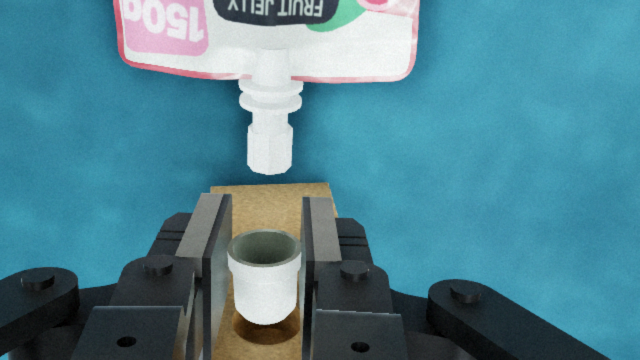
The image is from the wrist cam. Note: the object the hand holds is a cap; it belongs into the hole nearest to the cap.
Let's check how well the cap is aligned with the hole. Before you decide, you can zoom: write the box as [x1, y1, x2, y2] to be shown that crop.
[160, 210, 310, 360]
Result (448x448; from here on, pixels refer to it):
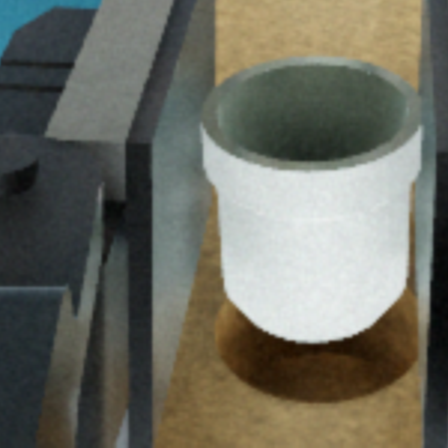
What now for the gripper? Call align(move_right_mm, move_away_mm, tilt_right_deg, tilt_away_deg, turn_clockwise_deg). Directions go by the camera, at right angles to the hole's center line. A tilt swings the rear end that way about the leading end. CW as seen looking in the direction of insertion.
align(0.4, -2.3, 0, -4, 0)
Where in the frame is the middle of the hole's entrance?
(321, 327)
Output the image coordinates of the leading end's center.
(315, 294)
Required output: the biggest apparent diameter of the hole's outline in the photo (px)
213
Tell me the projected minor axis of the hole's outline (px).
144
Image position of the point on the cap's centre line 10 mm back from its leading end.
(314, 187)
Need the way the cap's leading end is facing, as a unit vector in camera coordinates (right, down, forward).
[-0.03, 0.90, 0.42]
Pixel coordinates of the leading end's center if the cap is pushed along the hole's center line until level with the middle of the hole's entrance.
(315, 308)
